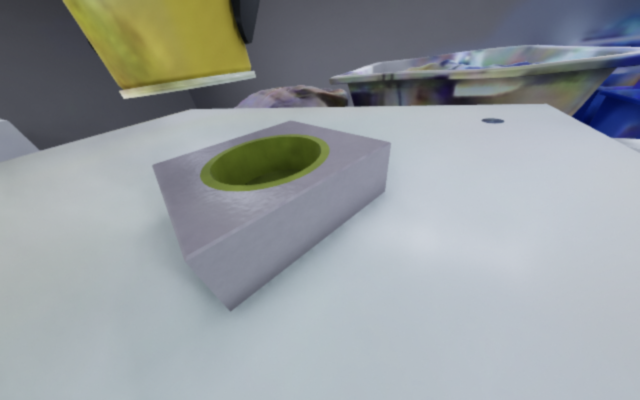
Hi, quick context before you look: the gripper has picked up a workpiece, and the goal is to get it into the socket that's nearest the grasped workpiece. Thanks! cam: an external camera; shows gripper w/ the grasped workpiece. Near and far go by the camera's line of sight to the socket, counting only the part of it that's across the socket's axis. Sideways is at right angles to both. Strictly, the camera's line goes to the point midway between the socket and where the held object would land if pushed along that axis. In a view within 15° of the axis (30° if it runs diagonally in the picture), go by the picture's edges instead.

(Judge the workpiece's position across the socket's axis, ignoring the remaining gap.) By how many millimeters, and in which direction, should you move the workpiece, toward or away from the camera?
8.2 mm toward the camera

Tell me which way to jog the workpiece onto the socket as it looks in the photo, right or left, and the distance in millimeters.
Right, 14.3 millimeters

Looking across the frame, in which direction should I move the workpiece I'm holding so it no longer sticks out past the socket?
To the right.
